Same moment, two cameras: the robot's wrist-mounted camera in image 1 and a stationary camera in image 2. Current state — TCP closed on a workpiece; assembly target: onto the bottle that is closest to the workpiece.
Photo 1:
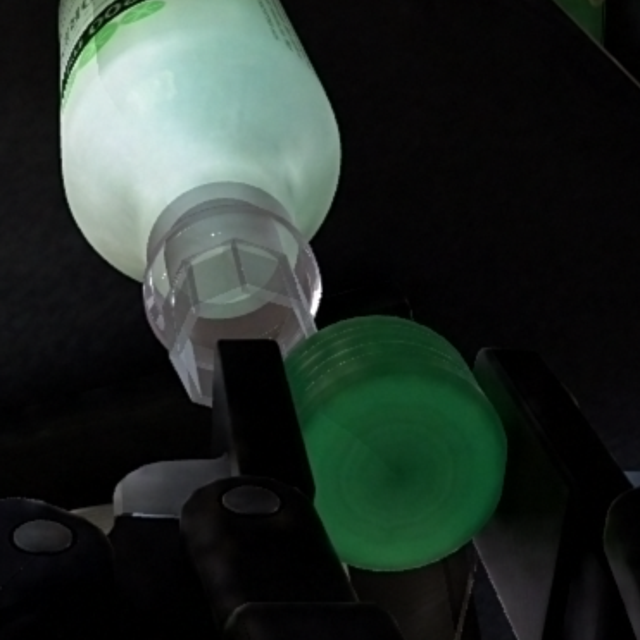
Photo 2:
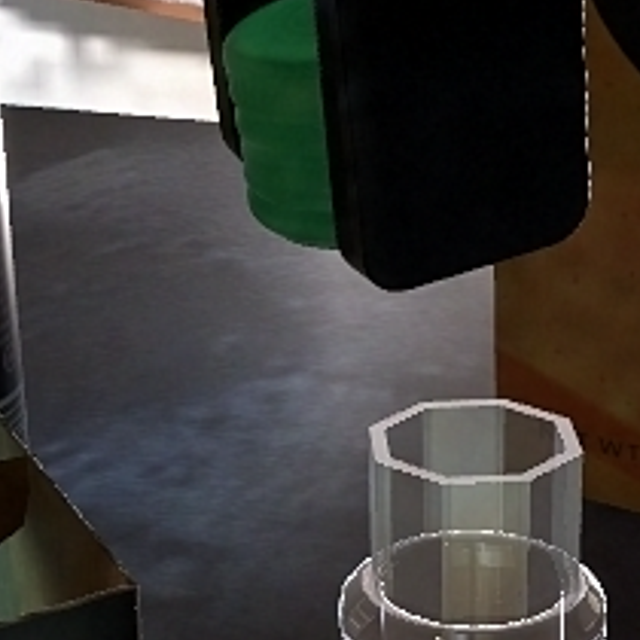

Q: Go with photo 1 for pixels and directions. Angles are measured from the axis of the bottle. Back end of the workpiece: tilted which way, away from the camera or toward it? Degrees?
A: Toward the camera, 9.8°

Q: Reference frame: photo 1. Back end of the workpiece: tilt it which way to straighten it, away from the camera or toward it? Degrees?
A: Away from the camera, 9.8°

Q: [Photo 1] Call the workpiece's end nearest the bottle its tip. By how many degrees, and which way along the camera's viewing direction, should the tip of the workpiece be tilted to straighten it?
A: 9.8° toward the camera

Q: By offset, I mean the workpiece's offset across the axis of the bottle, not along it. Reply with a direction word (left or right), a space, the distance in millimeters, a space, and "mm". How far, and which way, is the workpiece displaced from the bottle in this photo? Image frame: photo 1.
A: right 12.2 mm

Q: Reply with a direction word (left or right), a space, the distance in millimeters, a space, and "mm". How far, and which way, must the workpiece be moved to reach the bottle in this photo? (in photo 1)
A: left 12.2 mm
